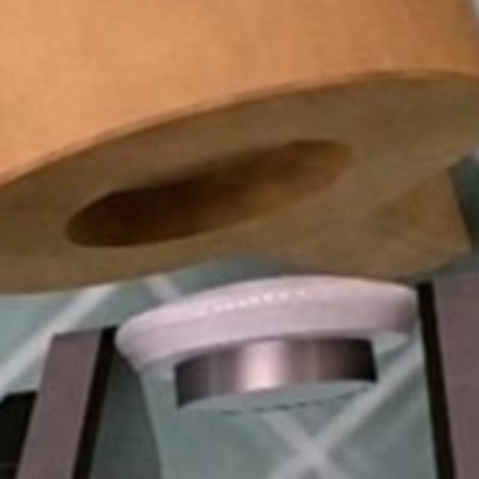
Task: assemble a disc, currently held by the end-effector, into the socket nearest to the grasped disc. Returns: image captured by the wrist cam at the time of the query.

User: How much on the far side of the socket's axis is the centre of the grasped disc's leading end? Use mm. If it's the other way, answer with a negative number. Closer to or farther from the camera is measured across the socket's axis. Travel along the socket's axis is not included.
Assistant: -11

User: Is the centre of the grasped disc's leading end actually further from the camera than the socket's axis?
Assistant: No

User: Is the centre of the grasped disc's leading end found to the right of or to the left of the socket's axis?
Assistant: Right

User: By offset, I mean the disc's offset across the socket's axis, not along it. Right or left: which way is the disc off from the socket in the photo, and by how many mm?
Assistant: Right, 3 mm

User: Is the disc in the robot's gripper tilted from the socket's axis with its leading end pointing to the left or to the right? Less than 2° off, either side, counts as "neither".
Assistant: Right

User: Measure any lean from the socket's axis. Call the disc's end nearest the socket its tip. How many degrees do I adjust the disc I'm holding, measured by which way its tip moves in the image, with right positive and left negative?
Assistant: -9°
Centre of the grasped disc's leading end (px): (265, 285)
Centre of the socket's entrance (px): (212, 196)
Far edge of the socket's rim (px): (222, 228)
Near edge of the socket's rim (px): (201, 158)
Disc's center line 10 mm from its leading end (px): (277, 390)
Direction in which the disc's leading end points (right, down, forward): [-0.12, -0.92, 0.36]
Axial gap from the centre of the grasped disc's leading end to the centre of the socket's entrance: 12 mm
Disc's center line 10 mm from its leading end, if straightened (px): (293, 387)
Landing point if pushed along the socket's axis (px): (232, 163)
